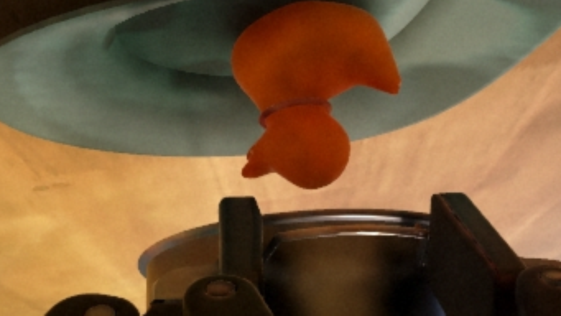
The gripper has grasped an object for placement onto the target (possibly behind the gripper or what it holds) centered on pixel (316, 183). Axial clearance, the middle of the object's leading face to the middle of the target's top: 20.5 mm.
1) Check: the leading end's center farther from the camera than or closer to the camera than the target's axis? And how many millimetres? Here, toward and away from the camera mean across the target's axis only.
Farther, 1.5 mm
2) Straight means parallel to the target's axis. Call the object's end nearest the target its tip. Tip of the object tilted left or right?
Right
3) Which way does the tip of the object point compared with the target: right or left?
Right
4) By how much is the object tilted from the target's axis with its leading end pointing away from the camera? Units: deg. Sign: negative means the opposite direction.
2
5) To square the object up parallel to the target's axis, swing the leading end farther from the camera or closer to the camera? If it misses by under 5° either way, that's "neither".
neither
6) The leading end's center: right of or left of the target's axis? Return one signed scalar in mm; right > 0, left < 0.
-4.9
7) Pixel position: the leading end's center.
[312, 258]
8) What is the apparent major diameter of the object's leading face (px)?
354 px
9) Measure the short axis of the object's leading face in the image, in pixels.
86 px
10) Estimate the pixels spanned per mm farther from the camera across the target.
1.0
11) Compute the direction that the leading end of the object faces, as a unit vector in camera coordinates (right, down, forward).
[-0.04, -0.89, 0.44]
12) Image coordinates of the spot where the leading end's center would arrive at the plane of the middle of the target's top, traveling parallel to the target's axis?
[299, 187]
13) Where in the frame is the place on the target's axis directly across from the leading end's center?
[330, 254]
